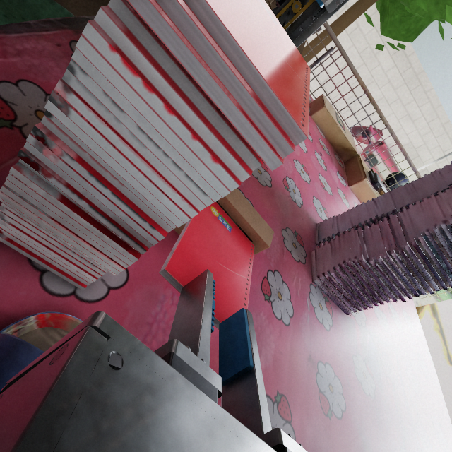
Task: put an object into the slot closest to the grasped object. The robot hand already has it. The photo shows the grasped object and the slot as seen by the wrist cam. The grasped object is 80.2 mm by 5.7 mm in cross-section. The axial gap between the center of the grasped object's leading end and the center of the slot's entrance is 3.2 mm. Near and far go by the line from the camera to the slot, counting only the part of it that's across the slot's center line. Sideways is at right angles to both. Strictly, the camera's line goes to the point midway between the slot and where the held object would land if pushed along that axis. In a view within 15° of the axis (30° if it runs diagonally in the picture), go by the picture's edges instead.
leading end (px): [229, 221]
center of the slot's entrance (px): [225, 215]
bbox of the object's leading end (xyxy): [202, 191, 254, 248]
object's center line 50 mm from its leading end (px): [222, 246]
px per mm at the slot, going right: 0.9
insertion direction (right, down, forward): [0.29, -0.56, 0.78]
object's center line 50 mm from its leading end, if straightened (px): [214, 250]
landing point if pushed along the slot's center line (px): [230, 219]

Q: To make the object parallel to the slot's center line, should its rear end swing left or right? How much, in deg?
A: left, 5.0 deg

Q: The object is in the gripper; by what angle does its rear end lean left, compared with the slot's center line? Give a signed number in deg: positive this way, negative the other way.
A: -5.0

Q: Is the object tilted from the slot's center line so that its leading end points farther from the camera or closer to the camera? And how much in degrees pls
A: farther, 8.9 deg

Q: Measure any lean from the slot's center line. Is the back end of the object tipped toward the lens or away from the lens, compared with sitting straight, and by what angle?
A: Toward the lens, 8.9°
